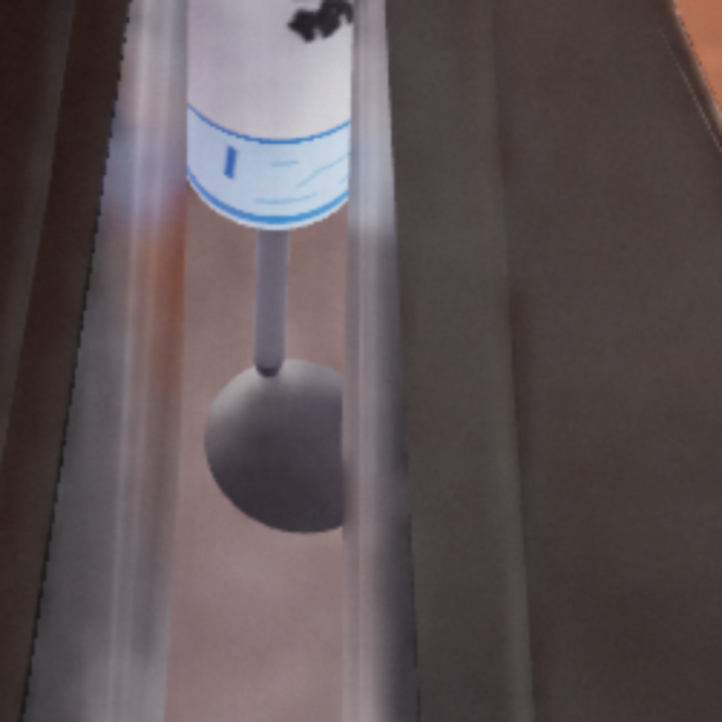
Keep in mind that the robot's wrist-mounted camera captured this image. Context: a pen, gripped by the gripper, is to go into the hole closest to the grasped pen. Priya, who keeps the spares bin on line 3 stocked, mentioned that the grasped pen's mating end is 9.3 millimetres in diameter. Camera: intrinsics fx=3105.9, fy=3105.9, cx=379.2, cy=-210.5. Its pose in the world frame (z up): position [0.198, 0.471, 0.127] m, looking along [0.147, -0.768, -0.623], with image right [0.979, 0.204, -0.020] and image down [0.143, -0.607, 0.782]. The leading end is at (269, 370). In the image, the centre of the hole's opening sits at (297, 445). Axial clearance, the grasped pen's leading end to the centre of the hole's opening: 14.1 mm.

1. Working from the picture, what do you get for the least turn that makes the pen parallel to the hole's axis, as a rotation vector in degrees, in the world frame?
[-1, 0, -9]
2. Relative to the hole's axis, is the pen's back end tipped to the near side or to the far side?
Near side
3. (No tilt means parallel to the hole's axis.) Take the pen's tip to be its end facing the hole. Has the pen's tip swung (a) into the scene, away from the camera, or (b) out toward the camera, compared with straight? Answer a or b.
a
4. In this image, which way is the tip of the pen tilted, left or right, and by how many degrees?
Right, 9 degrees
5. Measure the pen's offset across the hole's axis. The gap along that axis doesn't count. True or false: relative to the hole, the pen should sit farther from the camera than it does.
True
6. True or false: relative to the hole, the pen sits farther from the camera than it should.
False
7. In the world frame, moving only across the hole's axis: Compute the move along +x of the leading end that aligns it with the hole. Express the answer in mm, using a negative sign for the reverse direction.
+4
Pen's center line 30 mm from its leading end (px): (277, 77)
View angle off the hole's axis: 28°
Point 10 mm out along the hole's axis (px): (330, 366)
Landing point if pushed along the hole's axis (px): (226, 483)
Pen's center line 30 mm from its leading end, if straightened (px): (381, 75)
